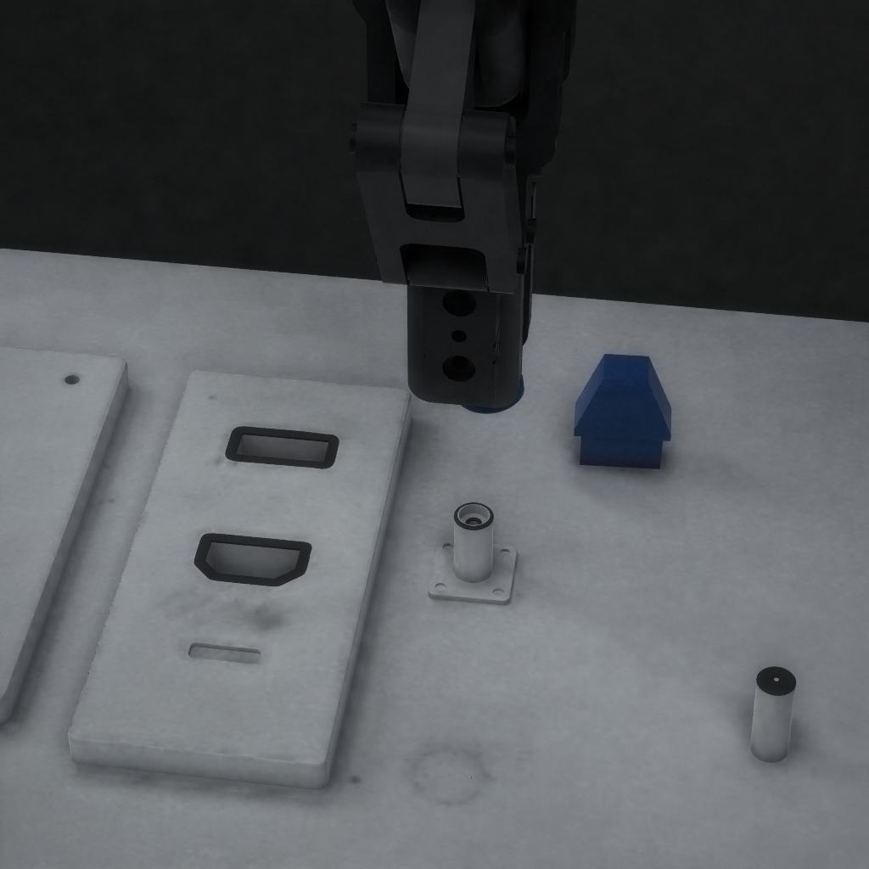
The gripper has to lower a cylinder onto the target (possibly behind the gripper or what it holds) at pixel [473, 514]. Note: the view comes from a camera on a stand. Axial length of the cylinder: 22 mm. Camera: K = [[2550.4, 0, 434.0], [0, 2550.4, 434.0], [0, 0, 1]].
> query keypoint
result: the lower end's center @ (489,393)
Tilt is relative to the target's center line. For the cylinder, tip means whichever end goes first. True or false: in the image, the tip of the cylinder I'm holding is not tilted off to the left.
True
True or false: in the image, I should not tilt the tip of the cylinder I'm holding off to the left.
False
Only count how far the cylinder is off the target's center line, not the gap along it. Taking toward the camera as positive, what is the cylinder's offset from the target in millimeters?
-8.1 mm
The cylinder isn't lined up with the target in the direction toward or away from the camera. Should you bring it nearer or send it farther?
Nearer
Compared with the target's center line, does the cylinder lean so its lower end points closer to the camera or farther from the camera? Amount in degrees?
Closer, 1°
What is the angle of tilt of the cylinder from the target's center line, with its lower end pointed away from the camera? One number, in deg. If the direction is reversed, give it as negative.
-1
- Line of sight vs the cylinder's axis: 52°
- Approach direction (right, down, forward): [-0.01, 0.77, 0.64]
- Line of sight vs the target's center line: 49°
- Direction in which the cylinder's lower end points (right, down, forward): [0.12, 0.77, 0.62]
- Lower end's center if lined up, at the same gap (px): (476,418)
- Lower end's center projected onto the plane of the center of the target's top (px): (486,489)
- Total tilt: 8°
